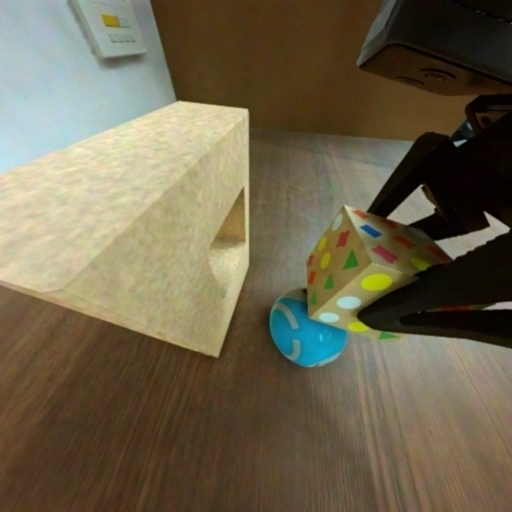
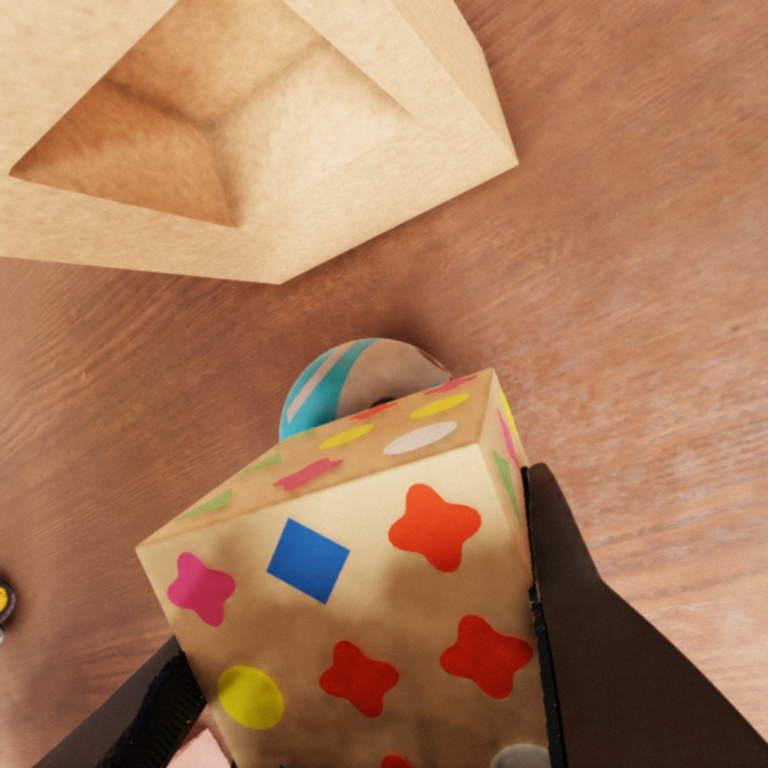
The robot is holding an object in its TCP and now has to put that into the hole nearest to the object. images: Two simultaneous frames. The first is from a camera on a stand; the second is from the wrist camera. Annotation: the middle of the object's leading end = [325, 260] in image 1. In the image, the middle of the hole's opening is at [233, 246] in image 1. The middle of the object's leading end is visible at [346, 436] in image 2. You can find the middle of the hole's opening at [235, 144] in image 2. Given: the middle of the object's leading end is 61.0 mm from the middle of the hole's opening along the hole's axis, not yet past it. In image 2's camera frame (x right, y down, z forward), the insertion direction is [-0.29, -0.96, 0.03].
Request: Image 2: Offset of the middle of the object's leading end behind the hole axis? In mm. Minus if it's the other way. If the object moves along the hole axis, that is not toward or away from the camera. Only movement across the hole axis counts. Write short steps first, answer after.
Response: Image 2: leading end at [346, 436], hole at [235, 144]
Image 1: leading end at [325, 260], hole at [233, 246]
Let g be the gap along the axis, d the offset away from image 2's camera, and s the offset to the right in image 2
s ≈ 4.2 mm
In image 2 it looks 51.2 mm out along the axis: 0.86 g + 0.51 d - 0.01 s = 51.2
In image 1 it looks -3.9 mm across the axis (down is positive): 0.95 d - 0.3 s = -3.9
Solving: g = 61.2 mm, d = -2.8 mm
So: -2.8
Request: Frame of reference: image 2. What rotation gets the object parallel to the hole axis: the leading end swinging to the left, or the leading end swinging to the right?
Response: Right
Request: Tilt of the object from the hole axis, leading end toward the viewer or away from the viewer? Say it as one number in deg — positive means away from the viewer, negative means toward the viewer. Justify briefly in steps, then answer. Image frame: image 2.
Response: If it were straight, the object would be seen about 93° from end-on
It's seen about 100° from end-on
Its rear end leans 100 - 93 = 7° away from the viewer, so its leading end points toward the viewer
So: -7
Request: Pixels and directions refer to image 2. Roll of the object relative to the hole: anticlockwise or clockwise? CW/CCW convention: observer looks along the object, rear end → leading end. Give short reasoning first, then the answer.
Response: Across its leading end, its midline runs from [227, 475] to [487, 389]
Matched to the hole, that would run from [243, 465] to [483, 397]
So it's rolled about 11° clockwise
So: Clockwise
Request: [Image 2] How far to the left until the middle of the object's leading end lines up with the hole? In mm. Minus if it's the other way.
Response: 4.2
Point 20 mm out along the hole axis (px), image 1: [262, 252]
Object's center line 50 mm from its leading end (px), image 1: [397, 283]
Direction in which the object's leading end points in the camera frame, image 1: [-0.95, -0.30, -0.01]
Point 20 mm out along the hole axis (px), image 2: [264, 241]
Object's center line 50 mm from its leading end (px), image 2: [439, 666]
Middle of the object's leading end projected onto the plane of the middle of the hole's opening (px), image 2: [253, 132]
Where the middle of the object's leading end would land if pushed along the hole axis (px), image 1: [235, 241]
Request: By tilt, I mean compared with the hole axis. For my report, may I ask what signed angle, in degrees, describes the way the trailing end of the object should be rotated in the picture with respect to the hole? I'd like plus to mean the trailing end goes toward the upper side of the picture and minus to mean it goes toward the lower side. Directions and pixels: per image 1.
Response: +5°
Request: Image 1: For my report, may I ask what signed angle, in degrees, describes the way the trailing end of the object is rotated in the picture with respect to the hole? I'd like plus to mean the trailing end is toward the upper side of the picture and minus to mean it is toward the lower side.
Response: -5°
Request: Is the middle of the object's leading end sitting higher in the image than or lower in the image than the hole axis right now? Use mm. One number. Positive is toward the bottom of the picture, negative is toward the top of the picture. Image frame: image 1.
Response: -3.8
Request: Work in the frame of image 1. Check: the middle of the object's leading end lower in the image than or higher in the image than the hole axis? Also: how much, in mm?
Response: Higher, 3.8 mm
